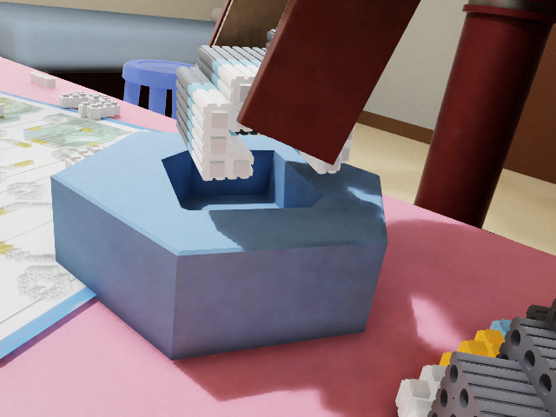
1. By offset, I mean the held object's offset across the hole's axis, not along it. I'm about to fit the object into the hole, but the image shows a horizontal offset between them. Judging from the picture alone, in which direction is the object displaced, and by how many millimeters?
Right, 4.5 mm.
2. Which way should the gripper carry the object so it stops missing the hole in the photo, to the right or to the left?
It should carry it to the left.
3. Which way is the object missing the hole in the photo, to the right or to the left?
It's missing it to the right.
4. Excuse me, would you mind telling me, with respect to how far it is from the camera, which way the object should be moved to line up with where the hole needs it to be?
Farther from the camera
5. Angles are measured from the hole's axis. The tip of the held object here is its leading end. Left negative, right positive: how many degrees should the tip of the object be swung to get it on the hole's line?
-2.2°
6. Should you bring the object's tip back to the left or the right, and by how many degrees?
The left, 2.2°
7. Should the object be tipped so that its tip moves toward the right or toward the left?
Its tip should move toward the left.
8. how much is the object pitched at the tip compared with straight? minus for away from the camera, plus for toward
-4.3°
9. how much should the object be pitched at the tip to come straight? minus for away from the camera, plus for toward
+4.3°
